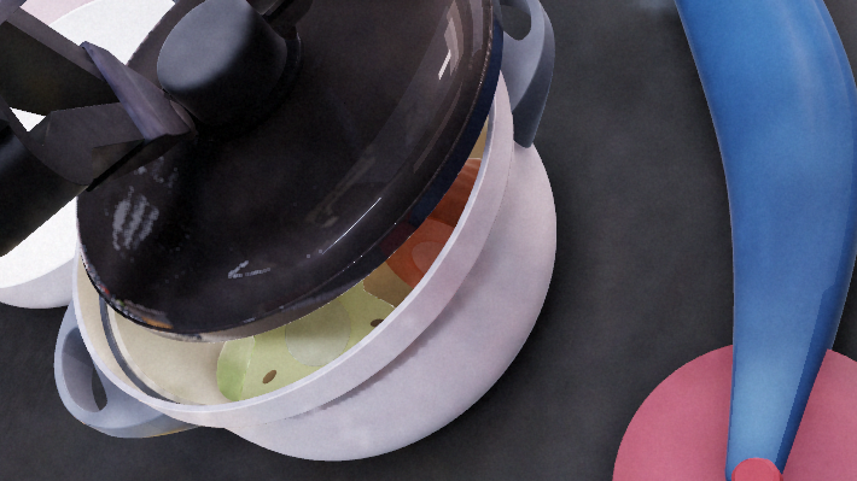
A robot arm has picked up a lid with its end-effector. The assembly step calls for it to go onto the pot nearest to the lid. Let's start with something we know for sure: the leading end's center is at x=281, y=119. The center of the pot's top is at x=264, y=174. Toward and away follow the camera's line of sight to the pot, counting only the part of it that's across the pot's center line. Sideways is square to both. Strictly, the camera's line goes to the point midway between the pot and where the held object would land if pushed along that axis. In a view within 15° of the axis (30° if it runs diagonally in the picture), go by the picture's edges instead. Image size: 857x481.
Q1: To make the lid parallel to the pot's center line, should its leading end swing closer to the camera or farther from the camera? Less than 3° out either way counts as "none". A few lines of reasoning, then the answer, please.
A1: Leading end at x=281, y=119
20 mm back along its center line: x=228, y=67
If it were straight, that would be at x=230, y=68
The difference has a component of 1.5 px farther from the camera
At about 2.67 px/mm, that's 1.5 / 2.67 = 0.6 mm
Its tail end leans asin(0.6 / 20) = 2° that way, so its leading end points closer to the camera
Answer: none
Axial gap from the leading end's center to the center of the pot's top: 3.6 mm
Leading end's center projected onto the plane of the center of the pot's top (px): x=290, y=128
